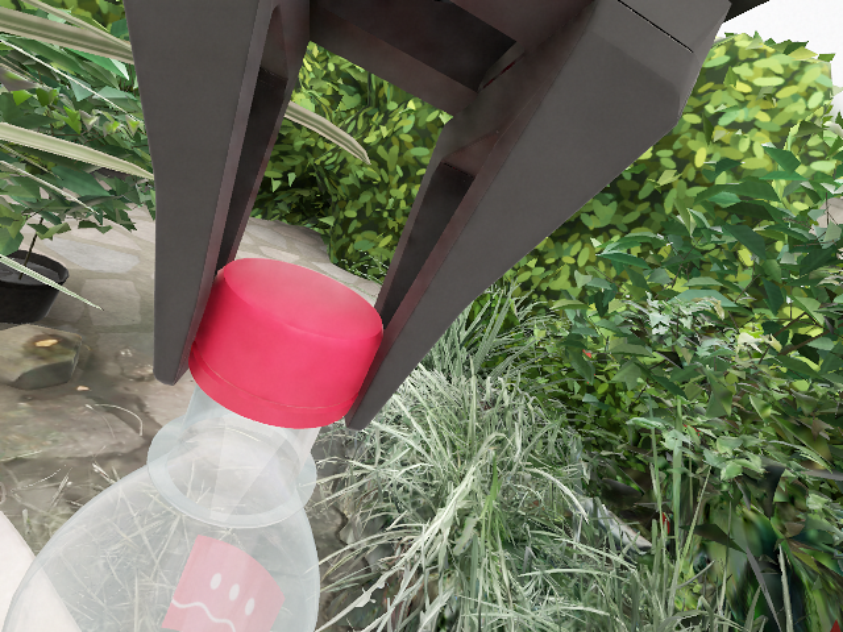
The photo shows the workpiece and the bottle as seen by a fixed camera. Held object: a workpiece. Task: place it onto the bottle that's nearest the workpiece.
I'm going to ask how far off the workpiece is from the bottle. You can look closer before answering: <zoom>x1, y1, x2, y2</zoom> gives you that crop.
<zoom>160, 280, 400, 520</zoom>
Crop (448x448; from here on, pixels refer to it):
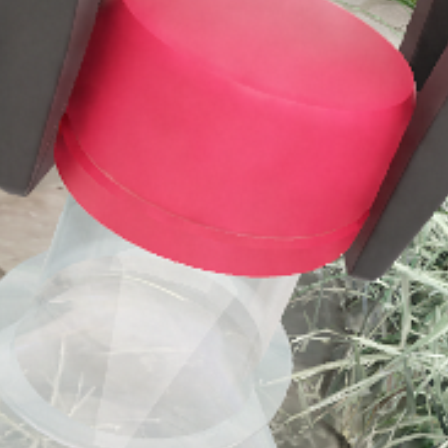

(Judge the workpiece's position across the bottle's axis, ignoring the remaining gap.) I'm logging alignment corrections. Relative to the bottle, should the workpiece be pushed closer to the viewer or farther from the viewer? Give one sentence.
It should be pushed closer to the viewer.

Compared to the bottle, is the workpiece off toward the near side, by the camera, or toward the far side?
Toward the far side, 0.9 mm.

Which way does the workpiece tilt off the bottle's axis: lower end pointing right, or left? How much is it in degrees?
0 deg

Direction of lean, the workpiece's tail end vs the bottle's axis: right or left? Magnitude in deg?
0 deg

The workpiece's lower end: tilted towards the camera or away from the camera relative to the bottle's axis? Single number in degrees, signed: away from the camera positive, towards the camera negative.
+2

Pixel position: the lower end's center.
(217, 174)

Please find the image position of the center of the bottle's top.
(196, 215)

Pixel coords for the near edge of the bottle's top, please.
(168, 285)

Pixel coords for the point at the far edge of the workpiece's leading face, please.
(243, 109)

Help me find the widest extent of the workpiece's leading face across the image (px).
317 px

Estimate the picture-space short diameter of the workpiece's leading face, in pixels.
167 px

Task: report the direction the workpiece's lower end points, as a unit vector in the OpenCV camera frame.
[-0.42, 0.85, 0.31]

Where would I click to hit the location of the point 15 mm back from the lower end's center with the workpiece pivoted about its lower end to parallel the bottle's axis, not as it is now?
(268, 49)

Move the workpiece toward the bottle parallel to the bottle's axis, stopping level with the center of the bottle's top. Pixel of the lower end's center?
(202, 212)
